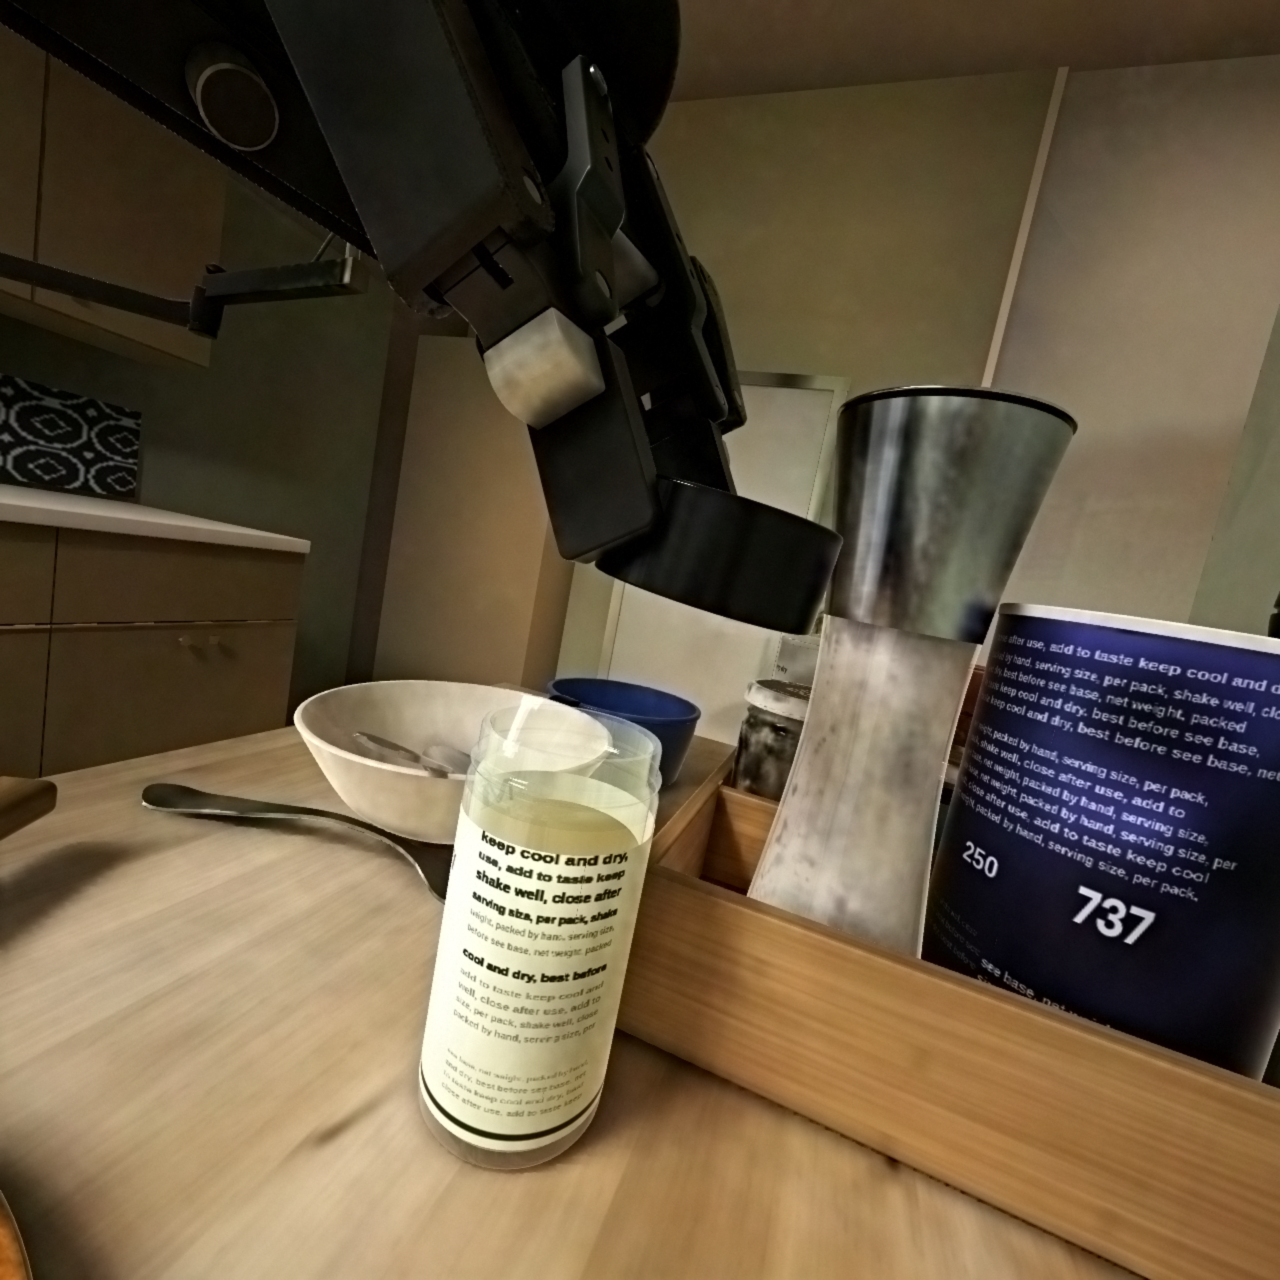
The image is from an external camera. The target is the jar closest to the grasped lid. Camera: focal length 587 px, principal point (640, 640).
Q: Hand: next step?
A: Tilt the grasped lid's back end 7° to the left and 4° further from the camera, pivoting on its lower end. Move the grasped lid 23 mm to the left and 9 mm further from the camera. Then guide it straight on.

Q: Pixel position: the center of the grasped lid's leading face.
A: (701, 598)

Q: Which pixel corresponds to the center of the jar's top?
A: (574, 729)

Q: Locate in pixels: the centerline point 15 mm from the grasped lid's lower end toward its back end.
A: (722, 532)

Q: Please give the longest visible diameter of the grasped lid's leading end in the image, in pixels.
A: 226

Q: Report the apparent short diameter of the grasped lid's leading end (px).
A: 19

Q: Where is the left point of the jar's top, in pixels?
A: (485, 712)

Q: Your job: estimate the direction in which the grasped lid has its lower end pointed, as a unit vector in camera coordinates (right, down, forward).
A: [-0.30, 0.94, 0.18]

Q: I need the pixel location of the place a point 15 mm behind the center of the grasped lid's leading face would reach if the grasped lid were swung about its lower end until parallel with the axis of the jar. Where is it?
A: (714, 530)

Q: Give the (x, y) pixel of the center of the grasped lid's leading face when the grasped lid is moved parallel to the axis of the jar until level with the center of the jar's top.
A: (669, 758)
